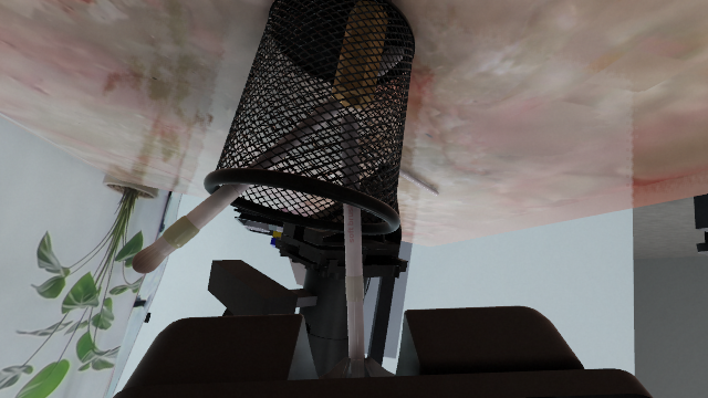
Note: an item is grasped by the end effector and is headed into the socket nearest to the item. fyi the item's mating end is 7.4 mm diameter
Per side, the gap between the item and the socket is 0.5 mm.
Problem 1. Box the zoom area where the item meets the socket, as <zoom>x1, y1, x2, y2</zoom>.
<zoom>260, 60, 380, 180</zoom>
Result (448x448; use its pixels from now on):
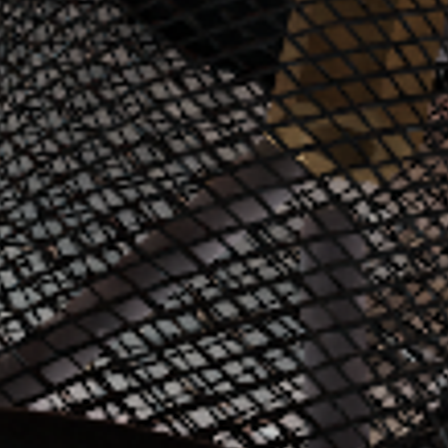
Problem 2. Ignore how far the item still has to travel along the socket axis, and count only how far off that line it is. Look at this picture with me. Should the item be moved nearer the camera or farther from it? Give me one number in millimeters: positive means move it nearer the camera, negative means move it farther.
-1.8 mm
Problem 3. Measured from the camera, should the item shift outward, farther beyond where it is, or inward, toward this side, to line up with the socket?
Outward
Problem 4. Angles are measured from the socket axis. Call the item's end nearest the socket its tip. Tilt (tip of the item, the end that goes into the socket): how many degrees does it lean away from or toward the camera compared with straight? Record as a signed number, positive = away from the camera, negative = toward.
-14°
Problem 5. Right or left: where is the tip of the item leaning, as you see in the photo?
left
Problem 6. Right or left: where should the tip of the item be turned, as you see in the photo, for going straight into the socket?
right
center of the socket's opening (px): (340, 145)
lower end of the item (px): (330, 206)
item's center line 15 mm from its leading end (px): (335, 338)
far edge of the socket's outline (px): (337, 163)
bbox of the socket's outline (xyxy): [305, 124, 376, 164]
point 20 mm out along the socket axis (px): (308, 301)
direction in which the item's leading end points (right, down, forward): [-0.03, -1.00, -0.02]
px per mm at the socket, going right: 8.6
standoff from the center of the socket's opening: 8.9 mm
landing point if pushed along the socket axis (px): (344, 138)
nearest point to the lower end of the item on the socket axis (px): (326, 213)
